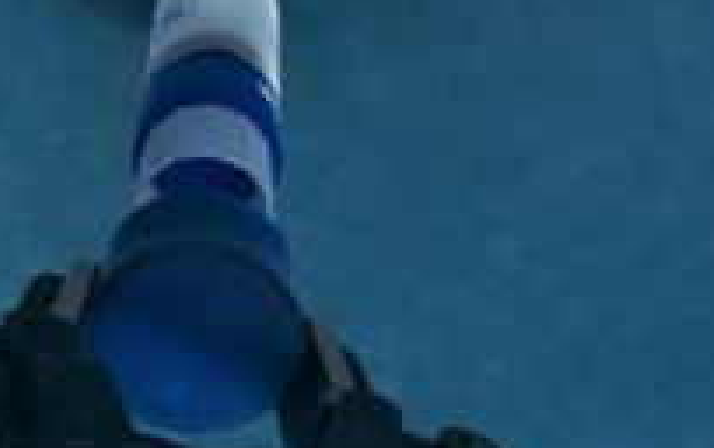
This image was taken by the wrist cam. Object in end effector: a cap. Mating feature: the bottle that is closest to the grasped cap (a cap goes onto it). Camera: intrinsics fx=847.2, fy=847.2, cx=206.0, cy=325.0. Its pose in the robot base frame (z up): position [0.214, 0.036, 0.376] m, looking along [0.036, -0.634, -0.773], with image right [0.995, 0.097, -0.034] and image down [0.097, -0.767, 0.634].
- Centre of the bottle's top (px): (203, 214)
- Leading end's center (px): (198, 276)
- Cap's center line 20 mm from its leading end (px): (195, 320)
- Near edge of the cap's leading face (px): (204, 189)
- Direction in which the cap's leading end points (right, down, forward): [0.03, -0.54, 0.84]
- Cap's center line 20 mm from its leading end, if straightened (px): (195, 328)
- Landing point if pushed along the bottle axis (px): (203, 205)
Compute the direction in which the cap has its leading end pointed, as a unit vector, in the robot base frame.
[0.00, -0.11, -0.99]
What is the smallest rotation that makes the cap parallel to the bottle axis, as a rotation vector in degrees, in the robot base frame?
[6, 0, 0]
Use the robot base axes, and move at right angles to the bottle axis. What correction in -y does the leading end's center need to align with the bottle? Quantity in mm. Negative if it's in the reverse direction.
3.1
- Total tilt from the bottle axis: 6°
